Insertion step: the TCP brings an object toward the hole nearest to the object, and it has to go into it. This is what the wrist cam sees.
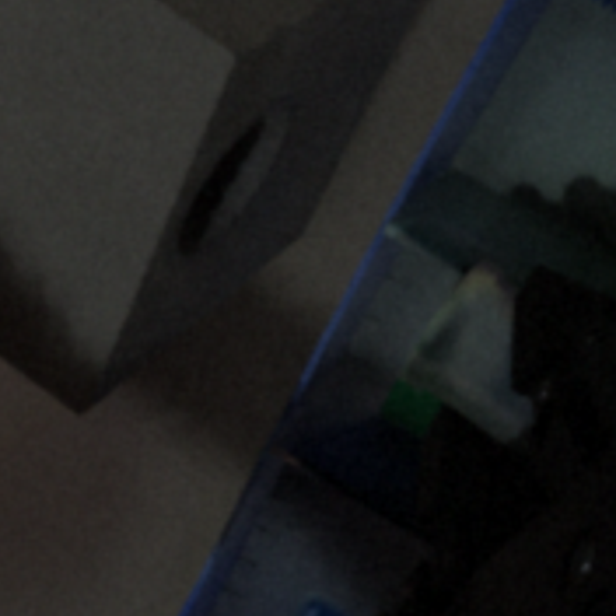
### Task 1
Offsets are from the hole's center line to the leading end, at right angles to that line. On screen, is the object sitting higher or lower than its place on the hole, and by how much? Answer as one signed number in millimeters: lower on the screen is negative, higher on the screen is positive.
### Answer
+2 mm

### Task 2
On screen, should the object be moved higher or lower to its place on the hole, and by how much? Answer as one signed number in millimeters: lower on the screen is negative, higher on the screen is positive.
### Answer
-2 mm

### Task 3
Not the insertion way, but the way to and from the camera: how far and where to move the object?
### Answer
3 mm farther from the camera
